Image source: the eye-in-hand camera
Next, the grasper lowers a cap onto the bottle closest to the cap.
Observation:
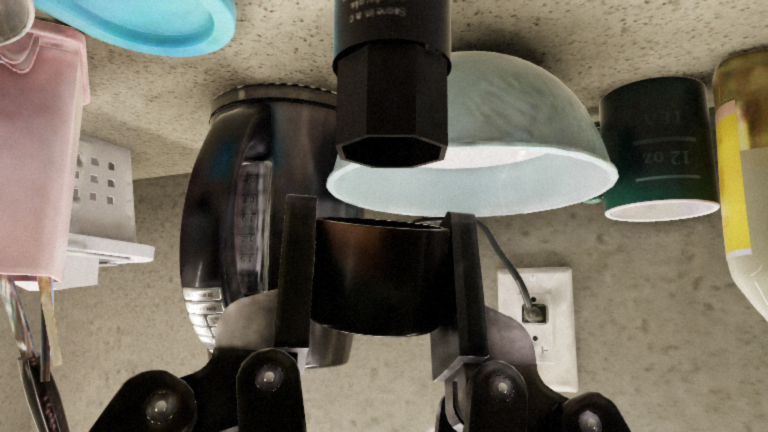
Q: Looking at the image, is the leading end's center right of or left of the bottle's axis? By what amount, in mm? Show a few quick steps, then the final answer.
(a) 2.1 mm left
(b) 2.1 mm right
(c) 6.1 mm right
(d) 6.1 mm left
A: Leading end at [382, 221], bottle at [391, 153]
Gap along the axis ≈ 16.0 mm
Pushed straight on, it lands at [383, 159]
Its miss has a component of 8.3 px left
Scale that way ≈ 4.01 px/mm
Offset = 8.3 / 4.01 = 2.1 mm
So: a
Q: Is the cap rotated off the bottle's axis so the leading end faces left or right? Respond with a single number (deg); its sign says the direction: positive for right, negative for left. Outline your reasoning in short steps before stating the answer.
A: Leading end at [382, 221]
20 mm back along its center line: [374, 301]
If it were straight, that would be at [381, 303]
The difference has a component of 7.0 px left
At about 4.06 px/mm, that's 7.0 / 4.06 = 1.7 mm
Its rear end leans asin(1.7 / 20) = 5° that way, so its leading end points right
So: 5
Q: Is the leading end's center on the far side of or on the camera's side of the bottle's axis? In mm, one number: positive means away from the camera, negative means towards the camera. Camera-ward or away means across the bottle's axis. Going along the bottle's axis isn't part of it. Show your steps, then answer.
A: Leading end at [382, 221], bottle at [391, 153]
Gap along the axis ≈ 16.0 mm
Pushed straight on, it lands at [383, 159]
Its miss has a component of 6.8 px away from the camera
Scale that way ≈ 1.19 px/mm
Offset = 6.8 / 1.19 = 5.7 mm
So: 5.7
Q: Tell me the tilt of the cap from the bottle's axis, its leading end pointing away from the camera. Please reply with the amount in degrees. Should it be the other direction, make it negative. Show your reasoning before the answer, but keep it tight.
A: If it were straight, the cap would be seen about 80° from end-on
It's seen about 94° from end-on
Its rear end leans 94 - 80 = 14° away from the camera, so its leading end points towards the camera
So: -14
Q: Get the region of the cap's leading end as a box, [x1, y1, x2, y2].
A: [314, 214, 450, 230]
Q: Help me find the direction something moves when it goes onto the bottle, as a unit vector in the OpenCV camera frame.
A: [0.01, -0.98, 0.19]
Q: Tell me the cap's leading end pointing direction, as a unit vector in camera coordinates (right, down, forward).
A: [0.10, -0.99, -0.05]
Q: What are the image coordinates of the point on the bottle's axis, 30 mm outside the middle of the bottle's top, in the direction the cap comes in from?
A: [390, 276]
